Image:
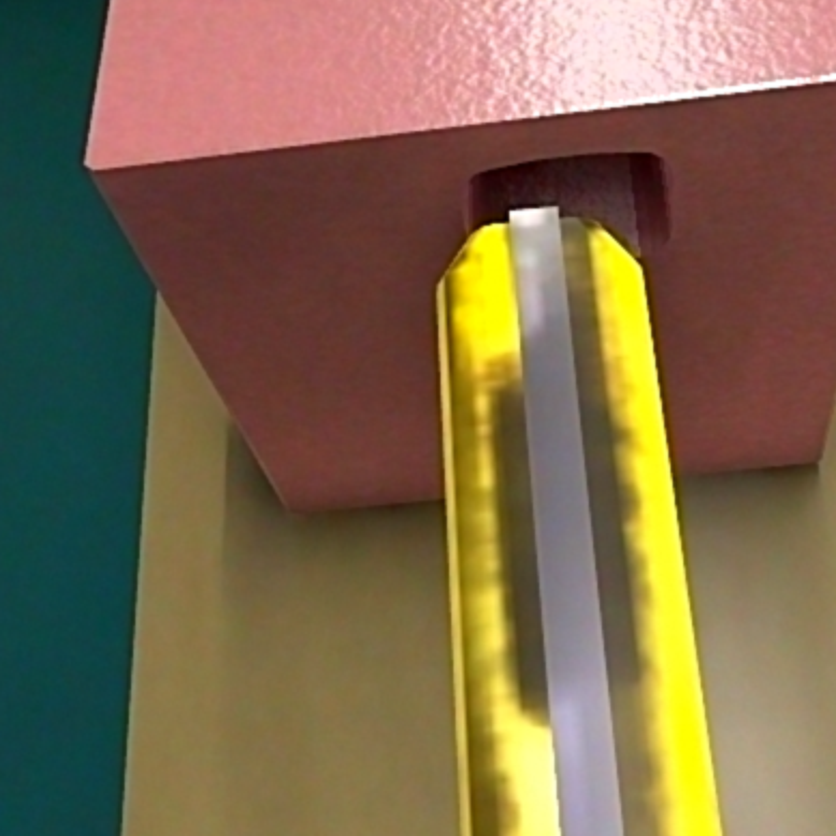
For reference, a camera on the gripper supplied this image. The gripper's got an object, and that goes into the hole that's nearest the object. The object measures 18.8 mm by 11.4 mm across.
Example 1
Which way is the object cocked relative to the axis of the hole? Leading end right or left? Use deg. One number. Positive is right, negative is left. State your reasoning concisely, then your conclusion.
Leading end at (536, 257)
50 mm back along its center line: (582, 755)
If it were straight, that would be at (570, 754)
The difference has a component of 12.3 px right
At about 13.01 px/mm, that's 12.3 / 13.01 = 0.9 mm
Its back end leans asin(0.9 / 50) = 1° that way, so its leading end points left
Answer: -1
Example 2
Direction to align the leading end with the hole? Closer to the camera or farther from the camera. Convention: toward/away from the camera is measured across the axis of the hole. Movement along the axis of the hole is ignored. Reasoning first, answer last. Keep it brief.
Leading end at (536, 257), hole at (568, 213)
Gap along the axis ≈ 11.3 mm
Pushed straight in, it lands at (530, 170)
Its miss has a component of 46.6 px closer to the camera
Scale that way ≈ 7.89 px/mm
Offset = 46.6 / 7.89 = 5.9 mm
Answer: farther
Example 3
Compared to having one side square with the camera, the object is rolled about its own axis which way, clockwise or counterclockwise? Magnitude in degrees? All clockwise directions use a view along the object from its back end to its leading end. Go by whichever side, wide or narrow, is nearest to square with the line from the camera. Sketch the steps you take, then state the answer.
Across its leading end, its midline runs from (464, 263) to (608, 250)
Square to the camera, that would run from (464, 264) to (608, 249)
So it's rolled about 1° clockwise
Answer: 1° clockwise
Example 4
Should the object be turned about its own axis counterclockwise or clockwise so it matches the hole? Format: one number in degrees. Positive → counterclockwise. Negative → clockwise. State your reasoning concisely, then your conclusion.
Across its leading end, its midline runs from (464, 263) to (608, 250)
Matched to the hole, that would run from (465, 266) to (608, 248)
So it's rolled about 3° clockwise
Answer: 3
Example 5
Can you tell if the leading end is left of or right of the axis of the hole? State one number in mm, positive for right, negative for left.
-3.5
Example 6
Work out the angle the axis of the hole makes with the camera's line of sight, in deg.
44
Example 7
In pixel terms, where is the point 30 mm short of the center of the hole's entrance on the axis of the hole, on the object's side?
(588, 454)
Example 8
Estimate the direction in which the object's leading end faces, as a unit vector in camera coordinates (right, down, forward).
[-0.07, -0.92, 0.39]
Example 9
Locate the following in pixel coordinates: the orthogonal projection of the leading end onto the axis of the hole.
(575, 298)
